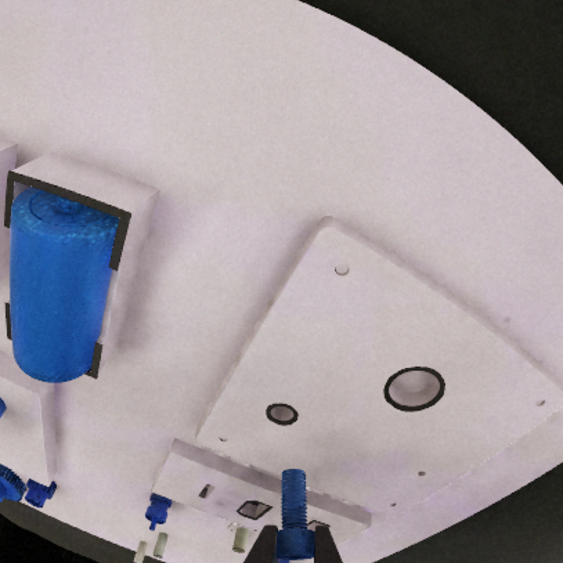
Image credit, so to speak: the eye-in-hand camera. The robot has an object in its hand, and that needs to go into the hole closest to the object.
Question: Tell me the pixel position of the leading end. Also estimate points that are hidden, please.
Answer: (293, 473)
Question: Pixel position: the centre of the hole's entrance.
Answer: (282, 414)
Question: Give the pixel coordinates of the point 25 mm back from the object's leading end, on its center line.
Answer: (295, 547)
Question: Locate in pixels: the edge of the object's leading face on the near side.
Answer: (295, 468)
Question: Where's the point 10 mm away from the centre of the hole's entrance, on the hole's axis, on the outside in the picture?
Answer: (278, 435)
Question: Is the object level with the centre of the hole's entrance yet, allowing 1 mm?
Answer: no
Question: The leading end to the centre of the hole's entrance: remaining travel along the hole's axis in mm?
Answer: 25.2 mm
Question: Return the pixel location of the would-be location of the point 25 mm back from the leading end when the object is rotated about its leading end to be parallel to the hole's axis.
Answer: (283, 542)
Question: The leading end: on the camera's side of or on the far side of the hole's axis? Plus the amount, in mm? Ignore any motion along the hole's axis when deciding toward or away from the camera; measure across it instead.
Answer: camera's side, 0.9 mm
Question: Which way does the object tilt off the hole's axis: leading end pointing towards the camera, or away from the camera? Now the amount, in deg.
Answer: towards, 10°
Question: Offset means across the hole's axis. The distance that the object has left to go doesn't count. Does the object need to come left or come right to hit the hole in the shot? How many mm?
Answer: Left, 7.3 mm
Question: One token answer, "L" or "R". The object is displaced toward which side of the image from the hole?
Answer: R
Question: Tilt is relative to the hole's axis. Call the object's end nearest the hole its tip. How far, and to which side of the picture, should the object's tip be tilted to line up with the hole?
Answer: 9° to the right
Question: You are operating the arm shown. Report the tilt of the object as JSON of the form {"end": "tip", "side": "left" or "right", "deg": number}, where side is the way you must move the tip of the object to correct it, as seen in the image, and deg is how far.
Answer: {"end": "tip", "side": "right", "deg": 9}
